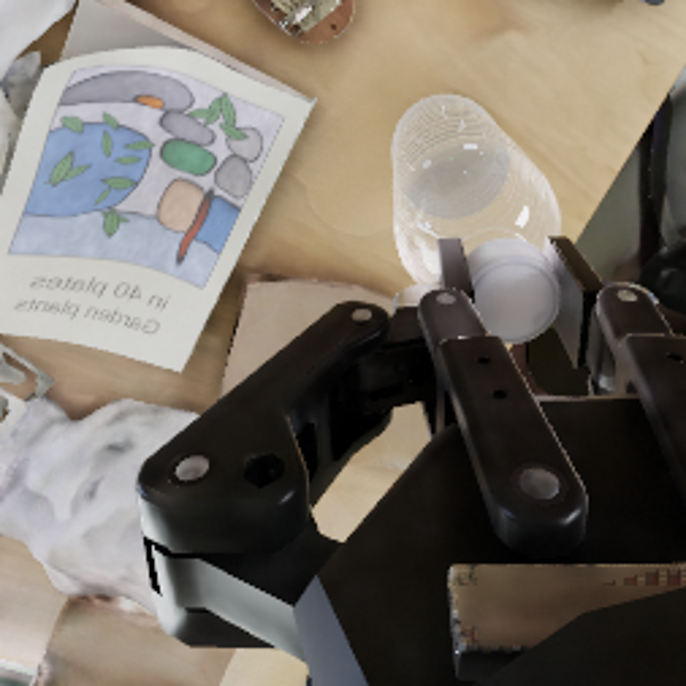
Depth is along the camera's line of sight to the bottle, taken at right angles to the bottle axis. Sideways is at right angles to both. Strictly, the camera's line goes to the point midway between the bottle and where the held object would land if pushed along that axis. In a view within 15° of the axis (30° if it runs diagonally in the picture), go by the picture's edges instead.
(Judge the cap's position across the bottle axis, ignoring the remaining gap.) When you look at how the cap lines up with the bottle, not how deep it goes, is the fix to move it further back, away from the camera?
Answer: Yes
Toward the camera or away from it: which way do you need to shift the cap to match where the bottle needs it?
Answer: Away
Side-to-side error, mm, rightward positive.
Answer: 2 mm
